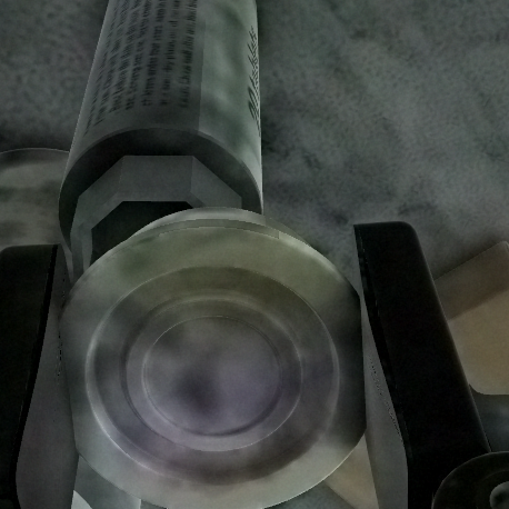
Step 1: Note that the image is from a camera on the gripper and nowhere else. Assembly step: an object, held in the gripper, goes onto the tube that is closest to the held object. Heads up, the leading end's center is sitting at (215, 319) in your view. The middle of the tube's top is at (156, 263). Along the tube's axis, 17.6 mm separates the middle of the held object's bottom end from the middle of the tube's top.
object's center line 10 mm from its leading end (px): (213, 365)
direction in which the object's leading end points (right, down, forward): [0.04, -0.38, 0.92]
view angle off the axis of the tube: 35.3 degrees
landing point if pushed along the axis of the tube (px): (218, 234)

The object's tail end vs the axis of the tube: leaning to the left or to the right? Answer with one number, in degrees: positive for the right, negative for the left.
-1.0

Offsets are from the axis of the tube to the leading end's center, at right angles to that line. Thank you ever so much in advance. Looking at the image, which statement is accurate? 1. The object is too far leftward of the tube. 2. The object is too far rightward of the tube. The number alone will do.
2

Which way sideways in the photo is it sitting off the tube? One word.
right

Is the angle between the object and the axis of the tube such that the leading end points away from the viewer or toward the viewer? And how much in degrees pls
away, 8.4 degrees

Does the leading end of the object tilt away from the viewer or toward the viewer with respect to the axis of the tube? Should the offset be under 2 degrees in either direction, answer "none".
away

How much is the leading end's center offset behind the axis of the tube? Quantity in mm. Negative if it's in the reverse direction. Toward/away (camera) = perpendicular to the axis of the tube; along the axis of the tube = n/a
-5.2
